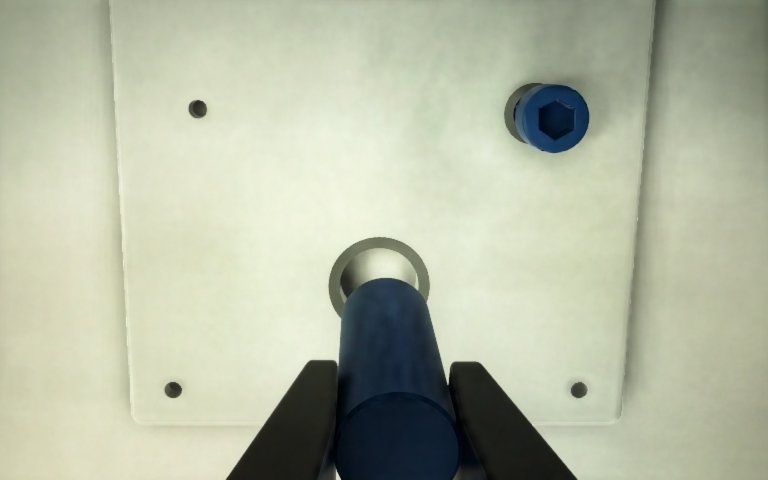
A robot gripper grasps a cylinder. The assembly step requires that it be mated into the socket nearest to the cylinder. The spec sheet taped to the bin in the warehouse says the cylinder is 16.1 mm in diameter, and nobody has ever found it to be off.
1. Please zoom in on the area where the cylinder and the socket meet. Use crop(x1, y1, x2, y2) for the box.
crop(210, 180, 510, 480)
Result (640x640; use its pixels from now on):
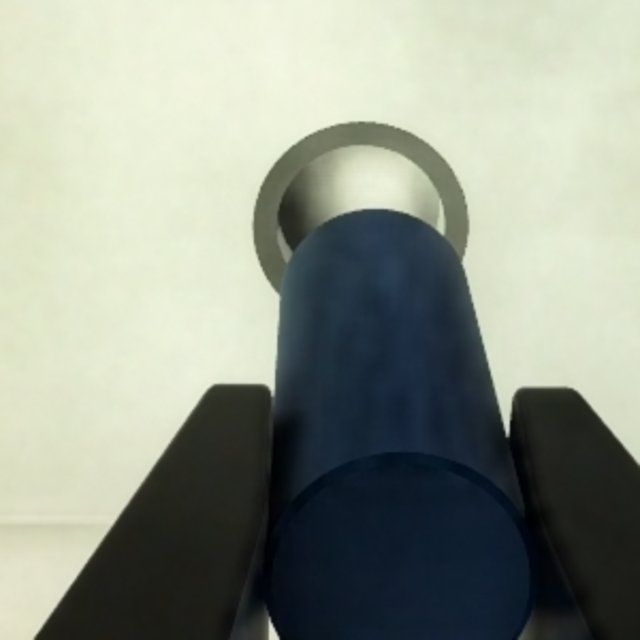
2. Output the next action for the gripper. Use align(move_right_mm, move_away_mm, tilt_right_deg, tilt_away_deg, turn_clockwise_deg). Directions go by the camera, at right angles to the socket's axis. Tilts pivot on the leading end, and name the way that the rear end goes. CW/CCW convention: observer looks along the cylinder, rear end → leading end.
align(-0.5, 1.7, 1, -2, 0)
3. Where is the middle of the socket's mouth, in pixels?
[361, 227]
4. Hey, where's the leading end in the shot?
[374, 296]
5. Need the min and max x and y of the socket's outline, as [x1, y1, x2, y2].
[276, 145, 444, 307]
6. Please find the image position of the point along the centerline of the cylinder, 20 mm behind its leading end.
[382, 388]
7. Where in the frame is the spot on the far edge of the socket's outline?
[370, 307]
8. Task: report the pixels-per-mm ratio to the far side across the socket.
9.5
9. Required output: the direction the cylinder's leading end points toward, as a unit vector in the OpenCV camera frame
[-0.03, -0.25, 0.97]
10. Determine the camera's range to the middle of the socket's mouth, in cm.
17.7 cm
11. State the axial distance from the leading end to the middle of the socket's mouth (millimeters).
28
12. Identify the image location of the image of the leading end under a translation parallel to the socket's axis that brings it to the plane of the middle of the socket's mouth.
[363, 211]
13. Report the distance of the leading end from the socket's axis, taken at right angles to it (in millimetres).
2
